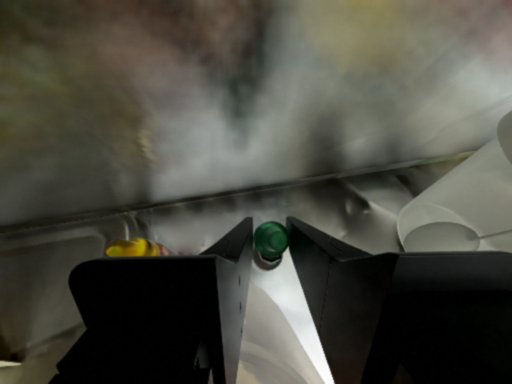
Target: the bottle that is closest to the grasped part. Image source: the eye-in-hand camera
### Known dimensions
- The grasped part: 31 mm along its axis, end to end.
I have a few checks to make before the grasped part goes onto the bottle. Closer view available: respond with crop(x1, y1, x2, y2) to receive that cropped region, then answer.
crop(220, 190, 330, 300)
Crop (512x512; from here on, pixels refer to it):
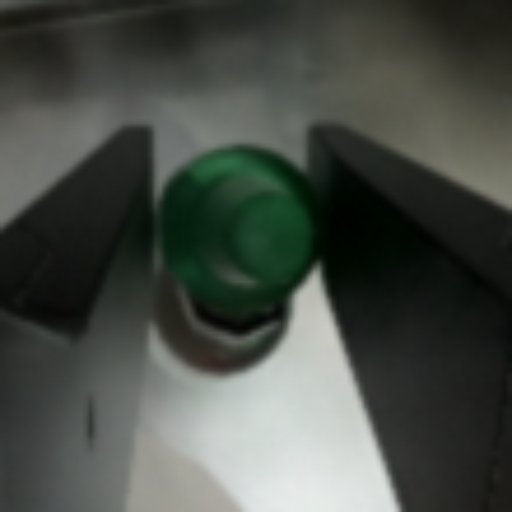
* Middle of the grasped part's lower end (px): (228, 222)

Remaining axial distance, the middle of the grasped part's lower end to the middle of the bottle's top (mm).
Can't tell exactly from nearly end-on: about 2 to 15 mm. A side view would help.
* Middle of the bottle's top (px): (236, 275)

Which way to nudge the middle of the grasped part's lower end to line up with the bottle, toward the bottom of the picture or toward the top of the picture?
Down

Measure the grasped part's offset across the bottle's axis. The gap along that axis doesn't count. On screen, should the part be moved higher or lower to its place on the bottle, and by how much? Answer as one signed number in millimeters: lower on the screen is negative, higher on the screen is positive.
-6 mm
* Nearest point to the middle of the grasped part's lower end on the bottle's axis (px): (240, 267)
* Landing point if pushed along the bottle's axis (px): (225, 232)
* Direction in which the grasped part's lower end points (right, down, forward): [-0.01, 0.22, 0.97]

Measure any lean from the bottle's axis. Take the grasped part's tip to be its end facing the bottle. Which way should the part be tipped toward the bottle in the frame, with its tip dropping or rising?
dropping

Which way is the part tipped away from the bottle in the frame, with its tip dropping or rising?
rising
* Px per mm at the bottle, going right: 7.2
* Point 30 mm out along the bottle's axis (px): (262, 224)
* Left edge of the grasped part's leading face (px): (152, 222)
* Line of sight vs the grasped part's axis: 5 degrees
